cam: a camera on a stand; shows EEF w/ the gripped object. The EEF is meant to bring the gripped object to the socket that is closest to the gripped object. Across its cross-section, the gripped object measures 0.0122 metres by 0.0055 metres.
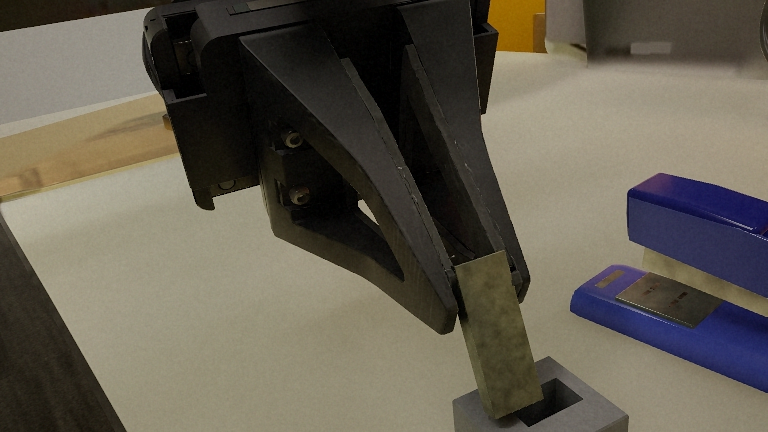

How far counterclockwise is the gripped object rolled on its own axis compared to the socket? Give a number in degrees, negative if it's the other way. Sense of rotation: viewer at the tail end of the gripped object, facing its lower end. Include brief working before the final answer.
Across its lower end, its midline runs from (489,415) to (537,395)
Matched to the socket, that would run from (491,416) to (536,394)
So it's rolled about 6° clockwise
So: -6

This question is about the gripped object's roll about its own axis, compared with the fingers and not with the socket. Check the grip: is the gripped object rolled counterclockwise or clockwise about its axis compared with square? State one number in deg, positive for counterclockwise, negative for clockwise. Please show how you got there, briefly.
Across its lower end, its midline runs from (489,415) to (537,395)
Square in the fingers, that would run from (490,415) to (537,395)
So it's rolled about 1° clockwise
So: -1

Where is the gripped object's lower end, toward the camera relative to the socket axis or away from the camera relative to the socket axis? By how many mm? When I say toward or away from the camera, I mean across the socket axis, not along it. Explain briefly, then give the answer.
Lower end at (514,405), socket at (543,401)
Gap along the axis ≈ 3.2 mm
Pushed straight in, it lands at (514,416)
Its miss has a component of 17.0 px toward the camera
Scale that way ≈ 3.12 px/mm
Offset = 17.0 / 3.12 = 5.4 mm
So: 5.4 mm toward

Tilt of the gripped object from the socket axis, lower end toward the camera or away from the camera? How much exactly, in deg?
17 degrees toward
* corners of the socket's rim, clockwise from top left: (502,403), (556,377), (584,399), (528,427)
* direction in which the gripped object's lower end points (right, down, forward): [0.27, 0.96, 0.07]
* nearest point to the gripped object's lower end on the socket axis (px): (542,390)
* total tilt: 21 degrees
